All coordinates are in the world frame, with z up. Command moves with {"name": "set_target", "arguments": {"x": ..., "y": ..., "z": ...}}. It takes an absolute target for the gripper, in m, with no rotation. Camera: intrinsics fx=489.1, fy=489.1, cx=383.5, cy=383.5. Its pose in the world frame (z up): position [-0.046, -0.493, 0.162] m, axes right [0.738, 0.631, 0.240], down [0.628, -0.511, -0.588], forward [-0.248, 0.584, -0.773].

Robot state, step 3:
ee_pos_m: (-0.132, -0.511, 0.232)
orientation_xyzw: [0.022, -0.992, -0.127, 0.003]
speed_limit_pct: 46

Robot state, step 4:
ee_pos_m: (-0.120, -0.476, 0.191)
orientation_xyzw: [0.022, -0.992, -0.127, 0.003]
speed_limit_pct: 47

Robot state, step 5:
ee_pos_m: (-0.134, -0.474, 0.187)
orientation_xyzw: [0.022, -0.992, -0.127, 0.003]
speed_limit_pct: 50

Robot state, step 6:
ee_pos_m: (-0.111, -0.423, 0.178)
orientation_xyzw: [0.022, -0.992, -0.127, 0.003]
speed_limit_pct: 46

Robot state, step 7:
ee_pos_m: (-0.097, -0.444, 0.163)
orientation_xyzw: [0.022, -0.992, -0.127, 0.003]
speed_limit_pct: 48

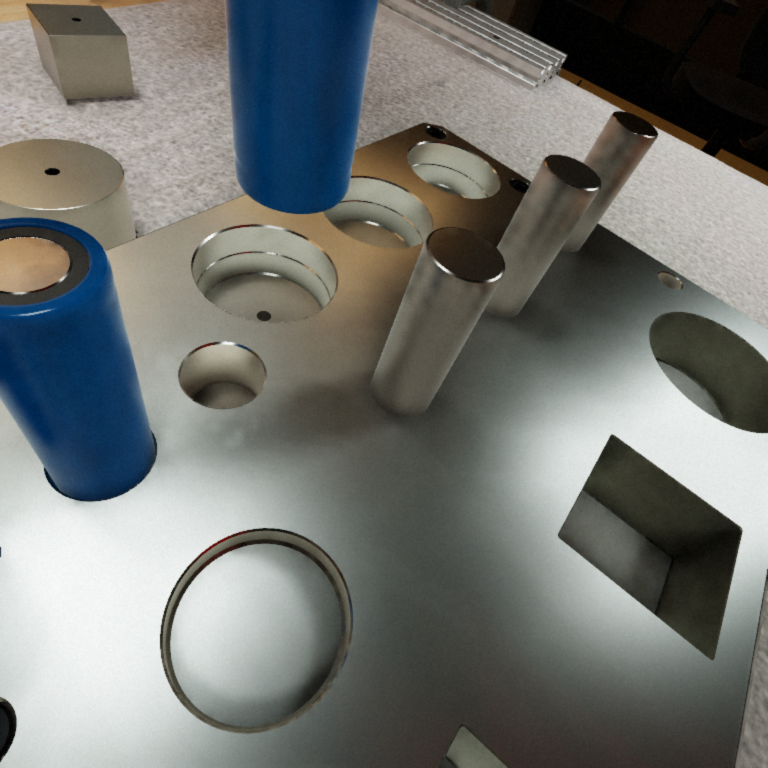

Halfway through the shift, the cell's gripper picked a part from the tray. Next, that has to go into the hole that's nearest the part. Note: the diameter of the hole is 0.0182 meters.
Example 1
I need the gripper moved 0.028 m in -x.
{"name": "set_target", "arguments": {"x": -0.125, "y": -0.444, "z": 0.163}}
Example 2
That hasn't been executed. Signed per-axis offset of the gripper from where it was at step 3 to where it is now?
(0.035, 0.067, -0.069)
